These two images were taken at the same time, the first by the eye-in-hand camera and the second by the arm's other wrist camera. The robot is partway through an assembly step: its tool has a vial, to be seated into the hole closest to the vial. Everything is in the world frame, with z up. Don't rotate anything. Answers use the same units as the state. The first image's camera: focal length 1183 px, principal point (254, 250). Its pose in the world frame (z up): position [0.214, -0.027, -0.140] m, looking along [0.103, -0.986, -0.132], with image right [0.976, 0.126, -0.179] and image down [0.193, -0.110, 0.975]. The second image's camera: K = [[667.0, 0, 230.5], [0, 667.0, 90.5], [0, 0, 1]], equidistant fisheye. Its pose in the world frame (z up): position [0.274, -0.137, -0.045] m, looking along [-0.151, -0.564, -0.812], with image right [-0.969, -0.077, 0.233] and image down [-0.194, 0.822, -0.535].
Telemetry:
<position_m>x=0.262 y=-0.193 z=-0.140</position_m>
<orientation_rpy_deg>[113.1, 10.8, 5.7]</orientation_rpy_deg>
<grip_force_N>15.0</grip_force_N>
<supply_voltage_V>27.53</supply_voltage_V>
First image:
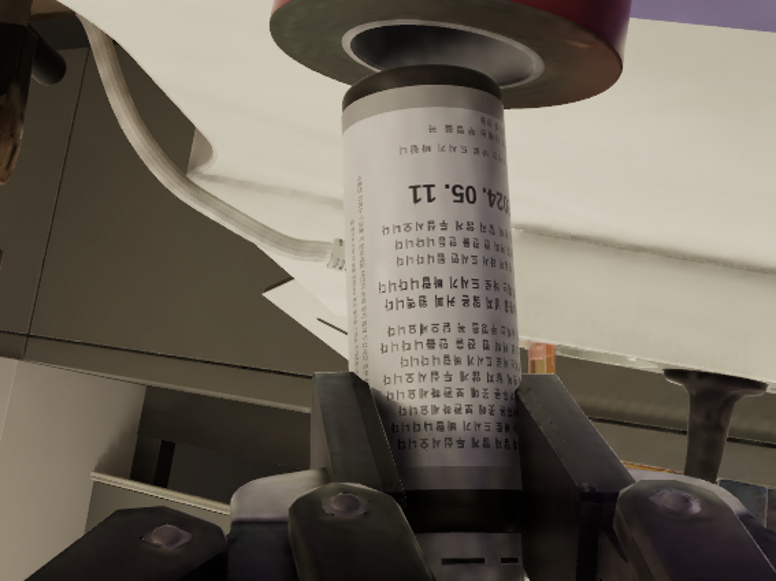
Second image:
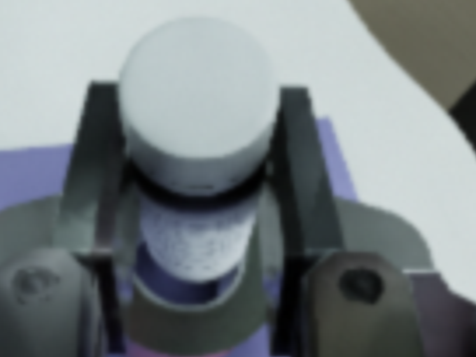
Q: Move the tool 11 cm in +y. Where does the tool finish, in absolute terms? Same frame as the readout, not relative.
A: x=0.262 y=-0.083 z=-0.140

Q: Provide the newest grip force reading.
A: 15.0 N

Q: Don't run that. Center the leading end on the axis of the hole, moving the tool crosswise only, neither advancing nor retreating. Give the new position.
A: x=0.264 y=-0.190 z=-0.140
